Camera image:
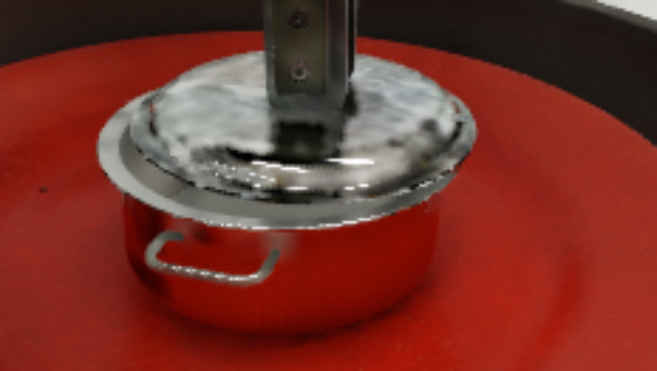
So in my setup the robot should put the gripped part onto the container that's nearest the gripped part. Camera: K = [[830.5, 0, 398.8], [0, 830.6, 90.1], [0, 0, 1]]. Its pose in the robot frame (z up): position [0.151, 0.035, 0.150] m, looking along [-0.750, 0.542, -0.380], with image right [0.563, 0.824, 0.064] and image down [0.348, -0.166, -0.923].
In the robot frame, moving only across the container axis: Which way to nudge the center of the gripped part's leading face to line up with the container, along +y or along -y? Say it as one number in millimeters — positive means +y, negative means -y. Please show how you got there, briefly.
Move right ≈ -6.0 mm, along [0.47, 0.88, 0.00]
Move to the far side ≈ -5.8 mm, along [-0.88, 0.47, 0.00]
y: -6.0 × 0.88 + -5.8 × 0.47 = -8.0 mm
So: -8.0
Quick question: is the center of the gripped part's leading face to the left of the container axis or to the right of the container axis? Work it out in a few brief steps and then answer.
Bottom at (307, 119), container at (286, 132)
Gap along the axis ≈ 1.4 mm
Pushed straight on, it lands at (307, 124)
Its miss has a component of 21.3 px right
Scale that way ≈ 3.54 px/mm
Offset = 21.3 / 3.54 = 6.0 mm
So: Right
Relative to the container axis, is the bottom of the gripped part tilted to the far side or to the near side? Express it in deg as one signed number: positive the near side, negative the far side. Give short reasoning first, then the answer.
If it were straight, the gripped part would be seen about 65° from end-on
It's seen about 66° from end-on
Its tail end leans 66 - 65 = 1° to the far side, so its bottom points to the near side
So: 1
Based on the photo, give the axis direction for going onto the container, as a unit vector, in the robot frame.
[0.00, 0.00, -1.00]
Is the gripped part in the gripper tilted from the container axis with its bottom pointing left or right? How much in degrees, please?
0 degrees
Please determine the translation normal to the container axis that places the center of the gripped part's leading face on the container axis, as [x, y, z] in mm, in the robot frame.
[2.3, -8.1, 0.0]
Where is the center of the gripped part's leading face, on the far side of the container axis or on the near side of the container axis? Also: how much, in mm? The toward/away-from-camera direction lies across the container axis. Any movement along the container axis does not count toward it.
5.8 mm to the far side
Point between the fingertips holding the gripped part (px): (313, 88)
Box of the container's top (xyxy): [96, 68, 464, 228]
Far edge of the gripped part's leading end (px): (307, 60)
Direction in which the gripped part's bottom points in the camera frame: [-0.06, 0.92, 0.38]
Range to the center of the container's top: 23.6 cm
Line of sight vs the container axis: 64 degrees
